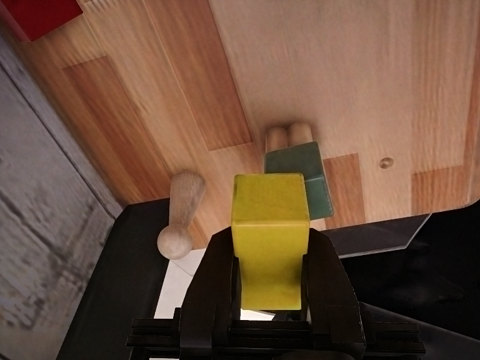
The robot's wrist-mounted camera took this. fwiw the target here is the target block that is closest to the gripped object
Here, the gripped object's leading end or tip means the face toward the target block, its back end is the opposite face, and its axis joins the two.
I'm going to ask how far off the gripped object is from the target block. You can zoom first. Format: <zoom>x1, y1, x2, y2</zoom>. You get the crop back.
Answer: <zoom>140, 130, 350, 340</zoom>
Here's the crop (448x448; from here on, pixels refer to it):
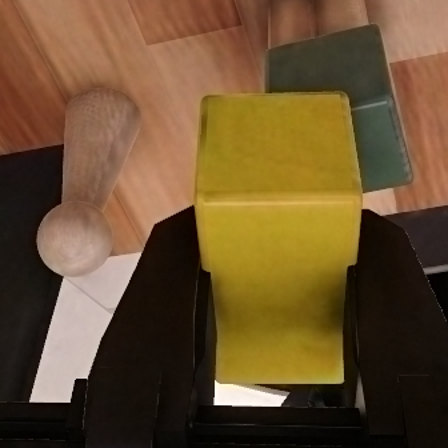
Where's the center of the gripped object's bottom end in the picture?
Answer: (275, 194)
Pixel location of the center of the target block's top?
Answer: (341, 156)
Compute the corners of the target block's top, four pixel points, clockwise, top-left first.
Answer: (262, 124), (394, 96), (416, 186), (294, 209)
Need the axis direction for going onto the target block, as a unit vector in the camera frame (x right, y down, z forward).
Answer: [0.05, -0.65, 0.76]
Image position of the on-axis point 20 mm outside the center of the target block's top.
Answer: (348, 223)
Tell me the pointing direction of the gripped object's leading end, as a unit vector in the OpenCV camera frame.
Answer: [0.03, -0.66, 0.75]
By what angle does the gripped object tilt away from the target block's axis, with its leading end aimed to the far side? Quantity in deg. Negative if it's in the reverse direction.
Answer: -1
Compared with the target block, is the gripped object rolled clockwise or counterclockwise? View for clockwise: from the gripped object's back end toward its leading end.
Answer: clockwise
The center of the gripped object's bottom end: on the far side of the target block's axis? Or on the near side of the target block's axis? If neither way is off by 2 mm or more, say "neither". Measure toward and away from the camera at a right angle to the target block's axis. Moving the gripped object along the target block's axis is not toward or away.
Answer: neither
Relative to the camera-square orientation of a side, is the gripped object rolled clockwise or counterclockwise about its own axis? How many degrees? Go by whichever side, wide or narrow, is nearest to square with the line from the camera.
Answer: clockwise, 1°
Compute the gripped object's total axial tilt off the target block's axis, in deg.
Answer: 1°
